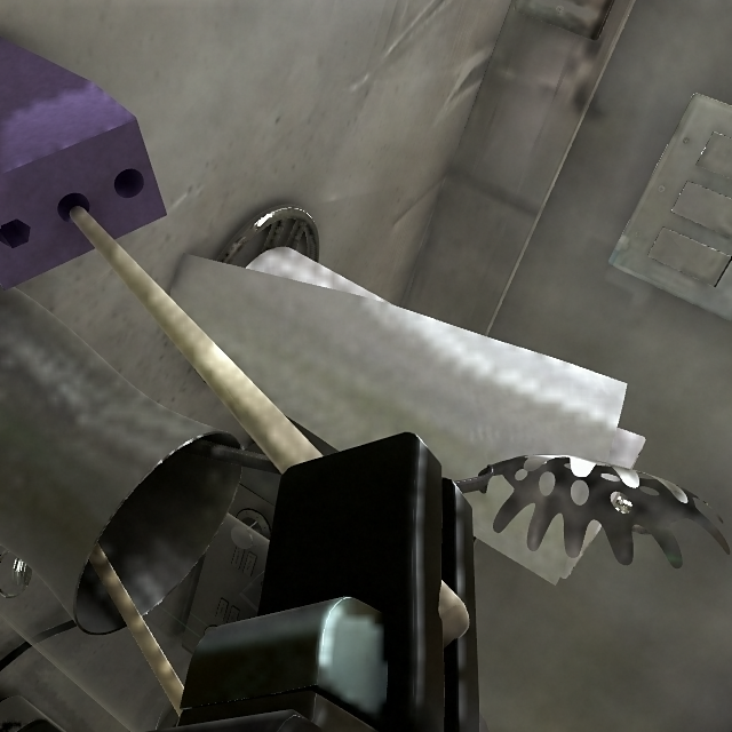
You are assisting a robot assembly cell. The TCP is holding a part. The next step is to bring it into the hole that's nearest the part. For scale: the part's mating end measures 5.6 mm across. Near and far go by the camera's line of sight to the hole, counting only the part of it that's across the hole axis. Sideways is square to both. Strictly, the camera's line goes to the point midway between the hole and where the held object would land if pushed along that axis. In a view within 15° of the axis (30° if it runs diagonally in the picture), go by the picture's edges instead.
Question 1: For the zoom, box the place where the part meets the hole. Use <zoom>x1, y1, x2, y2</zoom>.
<zoom>10, 160, 130, 280</zoom>
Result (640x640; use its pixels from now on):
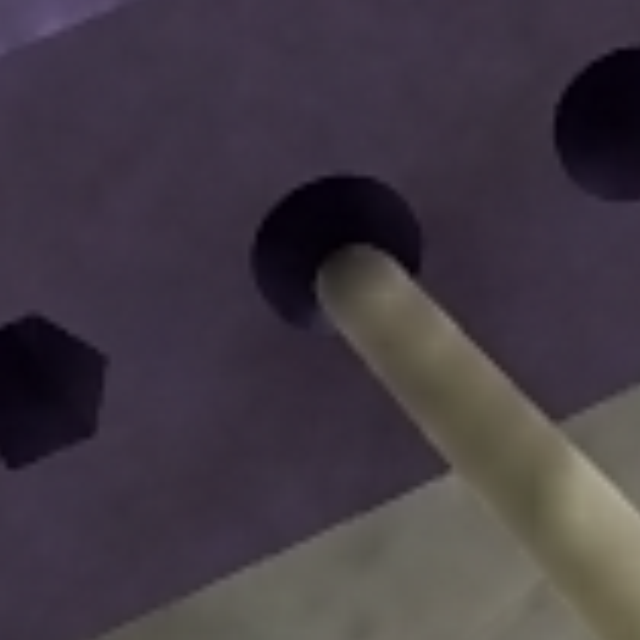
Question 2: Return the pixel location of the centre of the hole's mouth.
(338, 254)
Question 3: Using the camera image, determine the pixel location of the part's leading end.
(356, 282)
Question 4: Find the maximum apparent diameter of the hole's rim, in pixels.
173
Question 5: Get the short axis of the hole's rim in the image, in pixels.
153
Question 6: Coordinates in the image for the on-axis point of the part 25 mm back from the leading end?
(436, 373)
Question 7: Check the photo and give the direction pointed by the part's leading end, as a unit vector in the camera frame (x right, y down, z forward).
[-0.49, -0.37, 0.79]
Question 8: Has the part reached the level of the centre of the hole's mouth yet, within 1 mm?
Yes
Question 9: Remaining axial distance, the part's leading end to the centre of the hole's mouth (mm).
1 mm
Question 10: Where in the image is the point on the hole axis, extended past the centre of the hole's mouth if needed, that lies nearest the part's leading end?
(344, 260)
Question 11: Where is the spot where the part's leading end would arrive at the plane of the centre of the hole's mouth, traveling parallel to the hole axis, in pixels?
(350, 276)
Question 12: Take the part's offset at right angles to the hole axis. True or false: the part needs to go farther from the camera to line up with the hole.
False
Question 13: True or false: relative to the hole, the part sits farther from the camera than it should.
True
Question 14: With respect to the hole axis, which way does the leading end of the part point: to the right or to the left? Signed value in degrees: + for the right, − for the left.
0
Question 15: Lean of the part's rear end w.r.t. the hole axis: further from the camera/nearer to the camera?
Nearer
